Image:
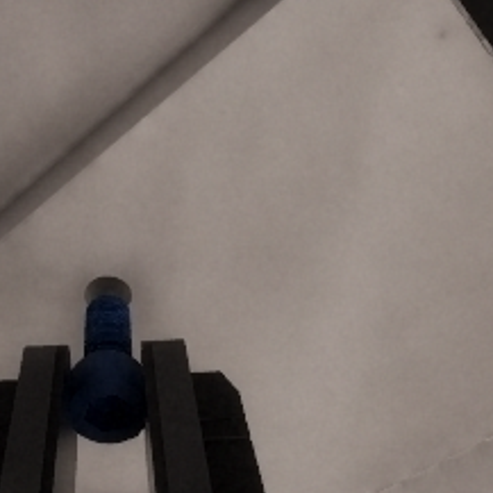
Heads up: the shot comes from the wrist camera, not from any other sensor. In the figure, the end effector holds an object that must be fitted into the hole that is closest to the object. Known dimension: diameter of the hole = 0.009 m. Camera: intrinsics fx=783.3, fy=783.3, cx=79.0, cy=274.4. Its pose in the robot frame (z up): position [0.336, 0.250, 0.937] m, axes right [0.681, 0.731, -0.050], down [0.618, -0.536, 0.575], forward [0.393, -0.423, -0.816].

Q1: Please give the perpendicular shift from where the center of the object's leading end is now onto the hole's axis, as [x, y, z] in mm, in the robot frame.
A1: [0.5, -0.6, 0.0]
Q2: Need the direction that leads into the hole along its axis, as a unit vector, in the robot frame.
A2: [0.00, 0.00, -1.00]
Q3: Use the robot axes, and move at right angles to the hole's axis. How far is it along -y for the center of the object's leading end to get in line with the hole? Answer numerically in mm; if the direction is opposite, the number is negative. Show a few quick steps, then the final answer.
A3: Move right ≈ -0.1 mm, along [0.69, 0.73, 0.00]
Move to the far side ≈ 0.8 mm, along [0.73, -0.69, 0.00]
y: -0.1 × 0.73 + 0.8 × -0.69 = -0.6 mm
Final answer: 0.6
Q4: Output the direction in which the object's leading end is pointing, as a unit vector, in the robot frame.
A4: [0.05, -0.06, -1.00]
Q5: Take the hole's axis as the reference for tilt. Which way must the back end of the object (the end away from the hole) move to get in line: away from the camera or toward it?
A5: Away from the camera
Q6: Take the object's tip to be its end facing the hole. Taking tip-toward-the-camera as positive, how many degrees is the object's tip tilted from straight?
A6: -4 degrees
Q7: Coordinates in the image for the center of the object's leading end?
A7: [107, 312]
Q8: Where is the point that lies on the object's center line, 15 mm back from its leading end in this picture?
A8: [107, 361]
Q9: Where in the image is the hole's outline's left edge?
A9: [84, 295]
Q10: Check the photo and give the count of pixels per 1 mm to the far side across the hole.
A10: 4.2
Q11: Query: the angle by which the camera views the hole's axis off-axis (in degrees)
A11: 37
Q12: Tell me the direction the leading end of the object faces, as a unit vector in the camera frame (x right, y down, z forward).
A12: [0.04, -0.51, 0.86]
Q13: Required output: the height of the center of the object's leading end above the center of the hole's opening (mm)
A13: 6.3
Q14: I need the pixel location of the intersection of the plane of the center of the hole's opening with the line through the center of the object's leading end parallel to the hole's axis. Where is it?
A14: [108, 292]
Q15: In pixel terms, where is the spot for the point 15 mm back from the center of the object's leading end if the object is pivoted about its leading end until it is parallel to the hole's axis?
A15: [105, 366]
